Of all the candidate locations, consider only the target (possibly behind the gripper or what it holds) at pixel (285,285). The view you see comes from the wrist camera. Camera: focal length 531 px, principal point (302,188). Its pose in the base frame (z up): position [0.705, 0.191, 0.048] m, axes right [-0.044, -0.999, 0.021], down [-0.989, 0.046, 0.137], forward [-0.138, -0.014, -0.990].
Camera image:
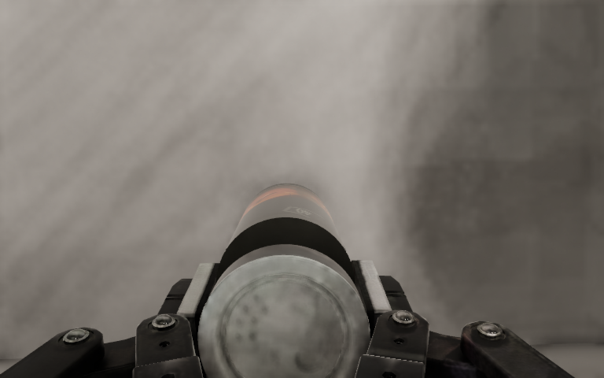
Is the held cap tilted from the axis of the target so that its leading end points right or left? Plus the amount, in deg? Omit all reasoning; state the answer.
right, 1°
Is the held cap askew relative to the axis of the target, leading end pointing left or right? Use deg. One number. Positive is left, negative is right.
-1
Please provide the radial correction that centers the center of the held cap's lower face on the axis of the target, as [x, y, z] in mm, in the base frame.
[3.4, -0.1, 0.0]
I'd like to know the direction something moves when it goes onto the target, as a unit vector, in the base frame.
[0.00, 0.00, -1.00]
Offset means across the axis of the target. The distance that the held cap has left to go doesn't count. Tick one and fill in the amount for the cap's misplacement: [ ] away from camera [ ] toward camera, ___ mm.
Away from camera, 3.4 mm
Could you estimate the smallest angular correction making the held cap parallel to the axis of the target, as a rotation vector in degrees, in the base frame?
[1, -1, 0]
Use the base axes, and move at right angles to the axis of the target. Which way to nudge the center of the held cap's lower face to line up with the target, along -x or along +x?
+x
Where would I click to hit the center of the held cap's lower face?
(285,321)
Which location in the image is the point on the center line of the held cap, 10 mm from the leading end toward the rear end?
(284,336)
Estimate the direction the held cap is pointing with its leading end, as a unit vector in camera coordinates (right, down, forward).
[-0.01, -0.12, 0.99]
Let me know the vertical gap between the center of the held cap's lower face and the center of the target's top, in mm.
18.5 mm
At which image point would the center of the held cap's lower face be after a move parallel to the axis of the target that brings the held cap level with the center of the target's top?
(285,296)
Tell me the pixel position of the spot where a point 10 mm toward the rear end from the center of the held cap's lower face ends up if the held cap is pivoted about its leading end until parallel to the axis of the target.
(284,337)
